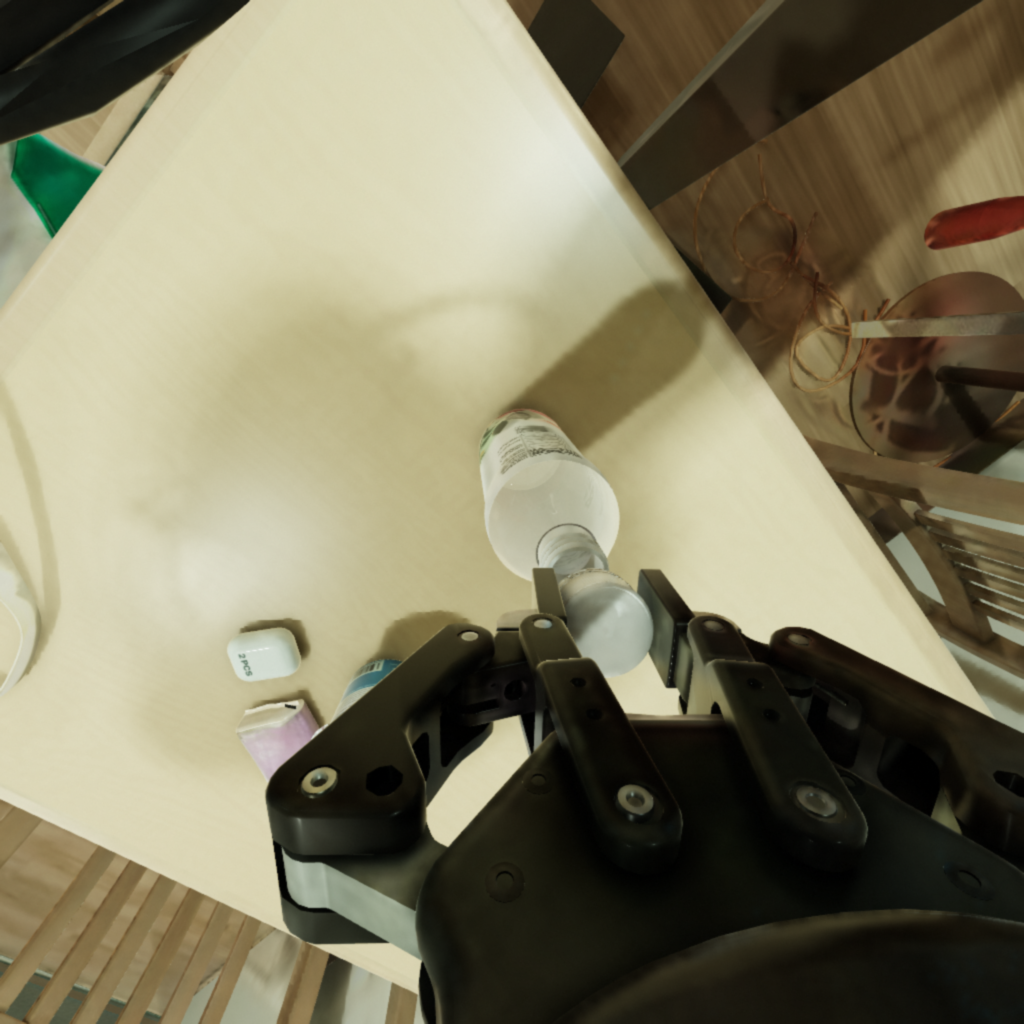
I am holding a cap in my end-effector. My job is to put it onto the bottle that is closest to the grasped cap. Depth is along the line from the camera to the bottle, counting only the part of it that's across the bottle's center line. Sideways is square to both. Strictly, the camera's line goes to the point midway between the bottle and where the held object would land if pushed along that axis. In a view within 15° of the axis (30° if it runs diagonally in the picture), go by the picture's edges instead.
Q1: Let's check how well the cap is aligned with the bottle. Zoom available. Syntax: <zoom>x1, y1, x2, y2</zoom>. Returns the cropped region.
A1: <zoom>490, 500, 680, 690</zoom>
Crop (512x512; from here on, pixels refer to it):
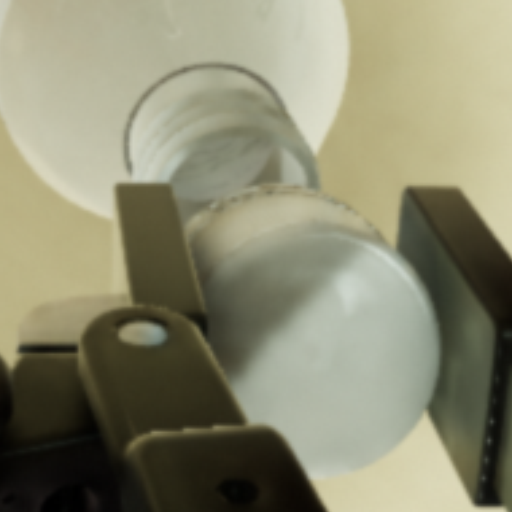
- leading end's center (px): (276, 307)
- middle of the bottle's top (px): (235, 204)
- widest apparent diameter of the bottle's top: 174 px
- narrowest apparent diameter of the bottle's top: 150 px
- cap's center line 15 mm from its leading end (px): (299, 334)
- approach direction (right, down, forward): [-0.09, -0.36, 0.93]
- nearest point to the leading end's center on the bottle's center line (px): (270, 281)
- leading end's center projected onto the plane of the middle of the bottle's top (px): (241, 228)
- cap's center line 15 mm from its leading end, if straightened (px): (307, 376)

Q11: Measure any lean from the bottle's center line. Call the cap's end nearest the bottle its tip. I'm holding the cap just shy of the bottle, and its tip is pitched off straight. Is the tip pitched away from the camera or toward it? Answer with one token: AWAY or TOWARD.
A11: AWAY

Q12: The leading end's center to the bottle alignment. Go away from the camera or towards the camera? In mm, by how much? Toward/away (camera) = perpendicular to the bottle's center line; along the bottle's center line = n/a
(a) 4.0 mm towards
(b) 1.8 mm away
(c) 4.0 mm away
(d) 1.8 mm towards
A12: a
